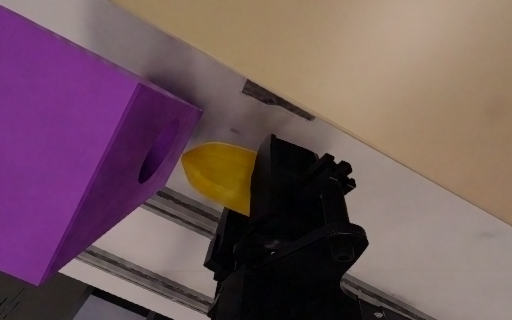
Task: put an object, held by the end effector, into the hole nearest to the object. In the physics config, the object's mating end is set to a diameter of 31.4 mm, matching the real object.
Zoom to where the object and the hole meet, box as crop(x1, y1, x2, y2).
crop(90, 50, 260, 220)
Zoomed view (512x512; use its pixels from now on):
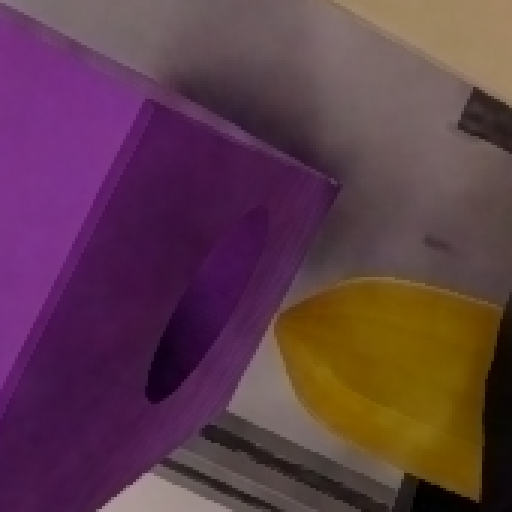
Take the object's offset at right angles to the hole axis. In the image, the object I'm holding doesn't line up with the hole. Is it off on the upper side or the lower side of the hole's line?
upper
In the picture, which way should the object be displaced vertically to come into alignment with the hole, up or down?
Down
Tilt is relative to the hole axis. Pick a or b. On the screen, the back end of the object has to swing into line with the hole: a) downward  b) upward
a
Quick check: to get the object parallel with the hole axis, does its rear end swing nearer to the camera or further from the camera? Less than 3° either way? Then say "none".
Nearer
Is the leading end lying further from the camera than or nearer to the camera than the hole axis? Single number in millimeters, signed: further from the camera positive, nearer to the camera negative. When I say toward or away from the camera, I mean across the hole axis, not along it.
-3
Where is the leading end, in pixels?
(275, 321)
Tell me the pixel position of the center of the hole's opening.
(212, 303)
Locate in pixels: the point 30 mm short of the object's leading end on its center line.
(451, 387)
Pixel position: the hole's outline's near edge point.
(184, 290)
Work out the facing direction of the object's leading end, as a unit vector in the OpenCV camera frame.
[-0.88, -0.36, -0.32]
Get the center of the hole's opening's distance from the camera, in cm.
12.3 cm
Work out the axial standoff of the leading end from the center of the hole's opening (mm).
10 mm
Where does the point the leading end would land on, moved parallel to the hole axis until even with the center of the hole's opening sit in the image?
(214, 290)
